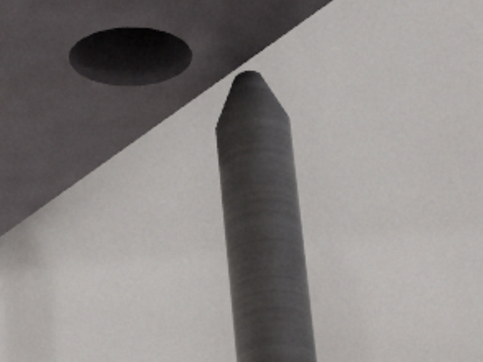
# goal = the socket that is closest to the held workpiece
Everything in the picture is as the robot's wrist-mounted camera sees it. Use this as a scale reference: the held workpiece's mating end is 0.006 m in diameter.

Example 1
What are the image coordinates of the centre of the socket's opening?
(129, 57)

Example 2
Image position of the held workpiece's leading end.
(247, 74)

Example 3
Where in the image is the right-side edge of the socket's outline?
(192, 56)

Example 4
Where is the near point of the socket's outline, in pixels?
(128, 27)

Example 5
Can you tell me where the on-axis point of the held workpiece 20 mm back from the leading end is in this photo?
(268, 286)

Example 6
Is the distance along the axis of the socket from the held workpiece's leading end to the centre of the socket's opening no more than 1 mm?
yes

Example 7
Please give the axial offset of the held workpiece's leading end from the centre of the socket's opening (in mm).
0.4 mm

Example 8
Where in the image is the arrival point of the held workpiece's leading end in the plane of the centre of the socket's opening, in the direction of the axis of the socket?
(247, 70)

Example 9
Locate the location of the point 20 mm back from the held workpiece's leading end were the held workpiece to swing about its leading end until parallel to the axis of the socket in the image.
(241, 289)

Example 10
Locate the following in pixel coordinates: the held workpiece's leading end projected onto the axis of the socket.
(129, 62)

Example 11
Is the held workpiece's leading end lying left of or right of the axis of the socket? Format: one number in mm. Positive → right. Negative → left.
9.8

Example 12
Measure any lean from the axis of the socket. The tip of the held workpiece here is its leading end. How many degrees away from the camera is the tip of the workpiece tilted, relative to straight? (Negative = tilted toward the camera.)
1.5°

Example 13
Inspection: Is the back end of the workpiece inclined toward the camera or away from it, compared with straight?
The back end is inclined 1.5° toward the camera.

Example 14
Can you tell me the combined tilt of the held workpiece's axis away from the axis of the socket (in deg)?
6.1 deg

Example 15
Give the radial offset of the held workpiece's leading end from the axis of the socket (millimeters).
10.1 mm
